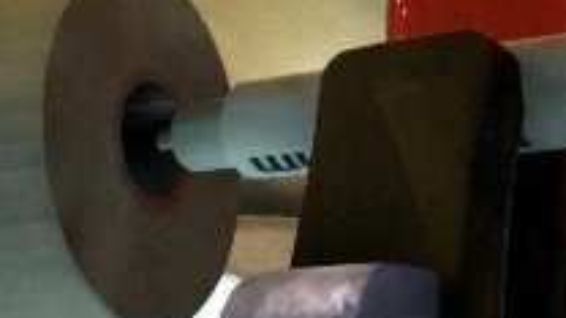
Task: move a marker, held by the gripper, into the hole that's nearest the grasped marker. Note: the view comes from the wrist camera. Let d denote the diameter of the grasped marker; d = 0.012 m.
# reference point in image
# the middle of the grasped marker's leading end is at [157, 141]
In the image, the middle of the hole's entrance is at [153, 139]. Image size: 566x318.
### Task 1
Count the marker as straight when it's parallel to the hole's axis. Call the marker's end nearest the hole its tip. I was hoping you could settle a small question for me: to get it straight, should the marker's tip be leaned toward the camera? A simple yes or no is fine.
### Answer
Yes

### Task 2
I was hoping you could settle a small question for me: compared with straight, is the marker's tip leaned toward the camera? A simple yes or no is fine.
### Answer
No

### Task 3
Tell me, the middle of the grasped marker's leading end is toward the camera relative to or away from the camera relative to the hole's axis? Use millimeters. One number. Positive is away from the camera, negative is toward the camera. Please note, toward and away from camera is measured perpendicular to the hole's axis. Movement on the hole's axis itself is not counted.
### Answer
-1.0

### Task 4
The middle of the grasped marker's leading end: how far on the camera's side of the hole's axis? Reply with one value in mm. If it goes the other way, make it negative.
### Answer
1.0
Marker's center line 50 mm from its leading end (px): [489, 100]
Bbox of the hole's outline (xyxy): [120, 81, 184, 199]
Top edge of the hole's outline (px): [146, 80]
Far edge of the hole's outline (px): [183, 135]
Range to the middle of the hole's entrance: 16.8 cm
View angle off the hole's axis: 58°
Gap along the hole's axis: 1.2 mm
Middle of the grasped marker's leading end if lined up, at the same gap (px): [161, 138]
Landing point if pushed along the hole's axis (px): [150, 142]
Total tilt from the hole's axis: 13°
